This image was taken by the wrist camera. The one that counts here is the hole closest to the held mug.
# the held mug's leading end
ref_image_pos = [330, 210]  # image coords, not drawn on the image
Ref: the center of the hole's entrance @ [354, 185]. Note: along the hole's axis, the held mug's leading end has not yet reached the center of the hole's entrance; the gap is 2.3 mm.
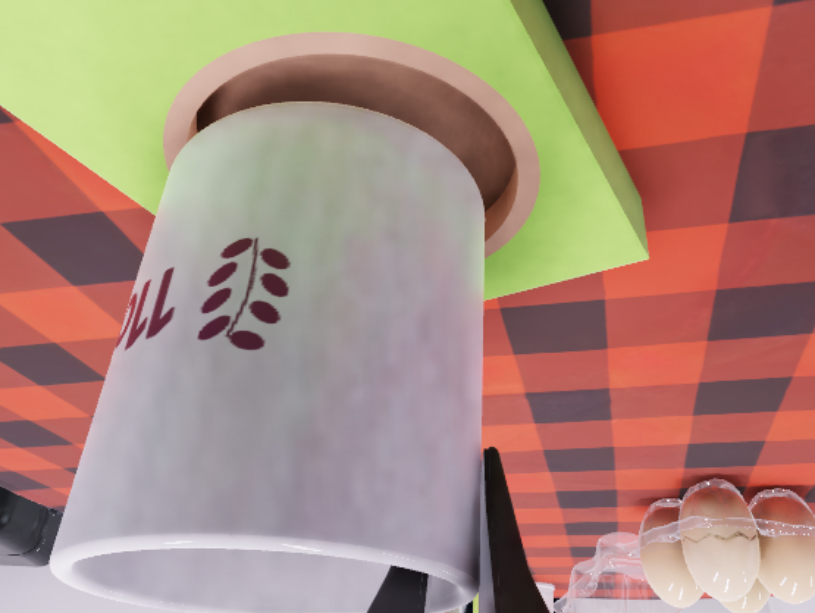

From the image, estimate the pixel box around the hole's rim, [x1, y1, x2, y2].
[186, 53, 517, 274]
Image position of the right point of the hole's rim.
[511, 213]
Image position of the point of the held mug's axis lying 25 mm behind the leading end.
[320, 288]
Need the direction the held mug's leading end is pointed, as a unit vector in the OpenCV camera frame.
[0.02, -0.85, 0.53]
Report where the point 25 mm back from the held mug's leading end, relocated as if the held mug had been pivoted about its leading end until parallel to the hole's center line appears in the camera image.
[317, 288]
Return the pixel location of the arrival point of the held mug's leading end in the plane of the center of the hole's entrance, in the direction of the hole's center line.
[331, 204]
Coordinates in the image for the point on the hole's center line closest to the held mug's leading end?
[353, 192]
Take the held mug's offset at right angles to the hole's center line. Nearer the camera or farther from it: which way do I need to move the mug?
Nearer the camera.
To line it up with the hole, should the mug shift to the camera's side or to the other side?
the camera's side
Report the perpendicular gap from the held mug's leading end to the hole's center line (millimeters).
11 mm
